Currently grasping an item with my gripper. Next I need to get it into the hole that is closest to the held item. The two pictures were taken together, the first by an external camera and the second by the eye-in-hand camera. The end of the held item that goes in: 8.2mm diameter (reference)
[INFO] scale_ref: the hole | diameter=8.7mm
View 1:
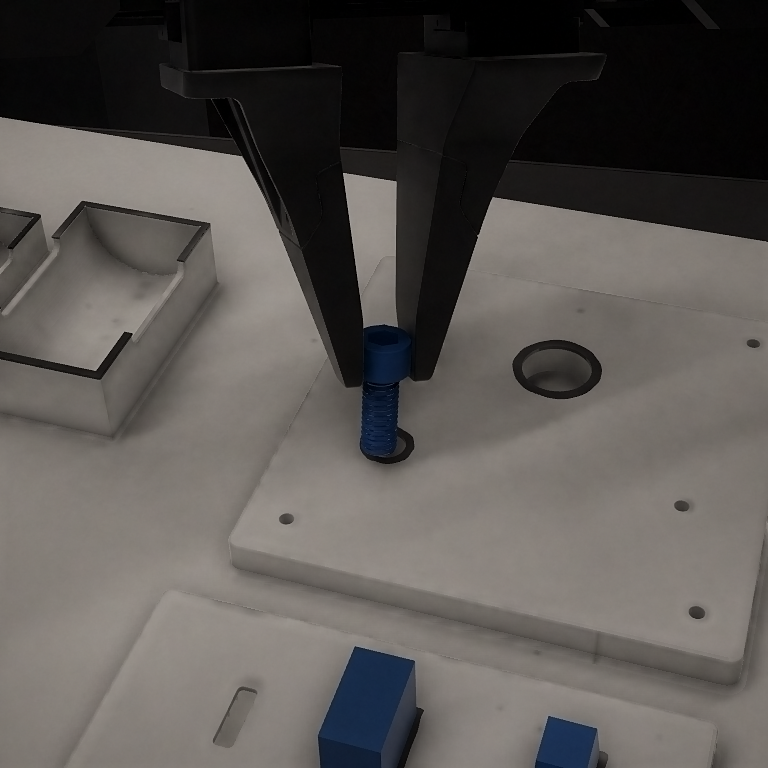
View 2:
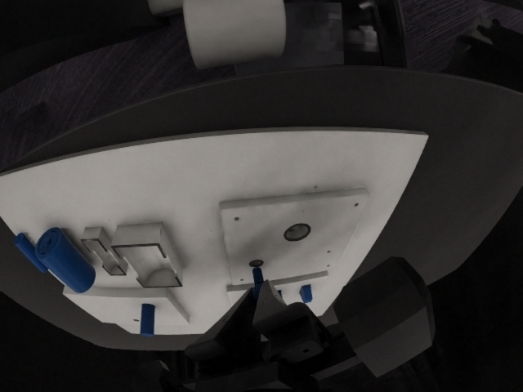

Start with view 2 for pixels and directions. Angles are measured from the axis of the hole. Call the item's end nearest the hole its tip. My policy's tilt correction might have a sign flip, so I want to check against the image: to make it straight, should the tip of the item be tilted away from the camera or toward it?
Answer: The tip should be tilted toward the camera.
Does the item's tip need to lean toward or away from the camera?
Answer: It needs to lean toward the camera.
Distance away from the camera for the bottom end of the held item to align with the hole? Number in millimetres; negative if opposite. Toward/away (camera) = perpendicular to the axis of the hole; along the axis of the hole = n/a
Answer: -5
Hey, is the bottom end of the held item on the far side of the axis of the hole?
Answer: yes
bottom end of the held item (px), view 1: [378, 447]
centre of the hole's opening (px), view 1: [386, 444]
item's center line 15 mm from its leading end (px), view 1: [381, 391]
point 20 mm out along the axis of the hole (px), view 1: [385, 379]
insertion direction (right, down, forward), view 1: [0.02, 0.75, 0.66]
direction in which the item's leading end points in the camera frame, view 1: [-0.04, 0.86, 0.50]
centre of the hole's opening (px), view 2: [256, 263]
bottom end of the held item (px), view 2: [256, 270]
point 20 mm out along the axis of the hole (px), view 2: [260, 283]
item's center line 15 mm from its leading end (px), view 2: [259, 283]
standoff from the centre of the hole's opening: 4 mm
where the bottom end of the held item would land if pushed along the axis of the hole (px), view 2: [256, 266]
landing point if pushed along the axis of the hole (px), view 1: [379, 459]
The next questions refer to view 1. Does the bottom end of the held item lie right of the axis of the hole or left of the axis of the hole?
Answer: left
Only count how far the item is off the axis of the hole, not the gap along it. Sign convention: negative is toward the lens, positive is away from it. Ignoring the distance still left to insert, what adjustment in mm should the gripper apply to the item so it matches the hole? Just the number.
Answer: 5
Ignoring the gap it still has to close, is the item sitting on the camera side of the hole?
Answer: Yes
